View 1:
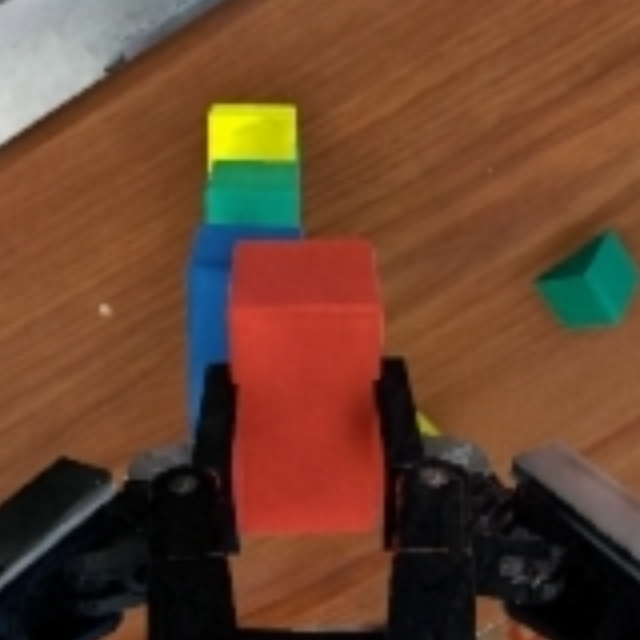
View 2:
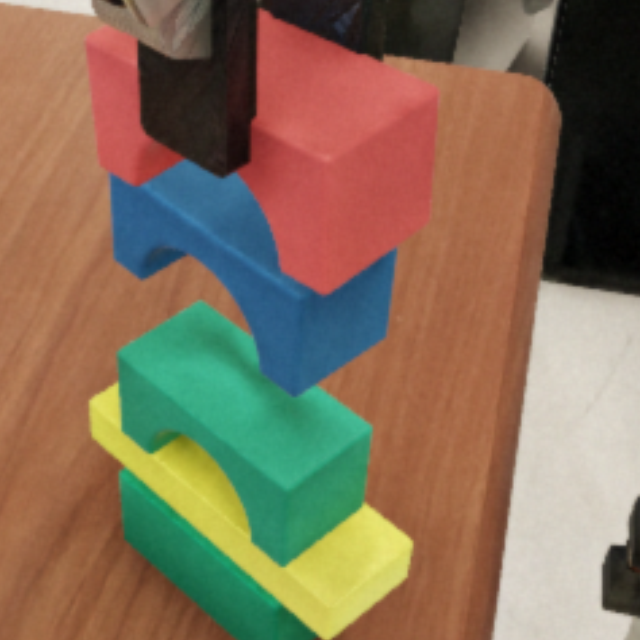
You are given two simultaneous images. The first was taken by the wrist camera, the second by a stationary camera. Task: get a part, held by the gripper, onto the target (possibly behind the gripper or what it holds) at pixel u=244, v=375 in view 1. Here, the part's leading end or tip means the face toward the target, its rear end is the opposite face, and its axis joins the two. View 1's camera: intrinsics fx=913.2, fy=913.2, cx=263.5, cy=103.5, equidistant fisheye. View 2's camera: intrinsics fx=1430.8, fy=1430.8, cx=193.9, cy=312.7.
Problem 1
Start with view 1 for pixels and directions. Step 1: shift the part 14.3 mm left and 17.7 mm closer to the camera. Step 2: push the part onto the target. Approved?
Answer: Not yet. That move goes the wrong way. Swing the part's rear end 3 deg closer to the camera, pivoting on its leading end. Twist it 3 deg clockwise, as seen from its rear end. Move the part 14.3 mm left and 17.7 mm farther from the camera. Then slide it straight on.
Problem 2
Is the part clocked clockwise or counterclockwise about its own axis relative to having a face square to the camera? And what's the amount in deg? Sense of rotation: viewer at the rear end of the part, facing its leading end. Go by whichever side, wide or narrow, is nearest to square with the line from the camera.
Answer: 0 deg
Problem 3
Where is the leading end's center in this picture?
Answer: [304, 353]
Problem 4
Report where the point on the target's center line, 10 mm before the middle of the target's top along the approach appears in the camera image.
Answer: [242, 396]
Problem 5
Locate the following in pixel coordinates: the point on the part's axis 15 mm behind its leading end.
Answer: [305, 391]
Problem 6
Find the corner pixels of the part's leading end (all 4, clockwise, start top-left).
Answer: [234, 238], [371, 235], [365, 450], [246, 452]
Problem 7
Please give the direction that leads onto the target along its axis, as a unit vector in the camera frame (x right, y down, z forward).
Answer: [0.03, -0.26, 0.97]
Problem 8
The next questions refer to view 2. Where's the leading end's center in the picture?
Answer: [258, 194]
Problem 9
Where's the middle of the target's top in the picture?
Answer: [248, 194]
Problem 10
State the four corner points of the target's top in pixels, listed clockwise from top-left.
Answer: [104, 157], [203, 105], [403, 233], [301, 297]
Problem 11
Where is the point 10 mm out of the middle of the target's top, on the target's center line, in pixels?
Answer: [250, 155]
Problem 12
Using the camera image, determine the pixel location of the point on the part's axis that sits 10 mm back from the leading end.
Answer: [257, 150]
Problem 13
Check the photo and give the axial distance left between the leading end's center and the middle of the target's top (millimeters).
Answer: 17.7
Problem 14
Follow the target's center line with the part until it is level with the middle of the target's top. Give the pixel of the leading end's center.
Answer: [256, 265]
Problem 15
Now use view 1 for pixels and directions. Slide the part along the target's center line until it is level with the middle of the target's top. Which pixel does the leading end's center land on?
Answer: [303, 317]
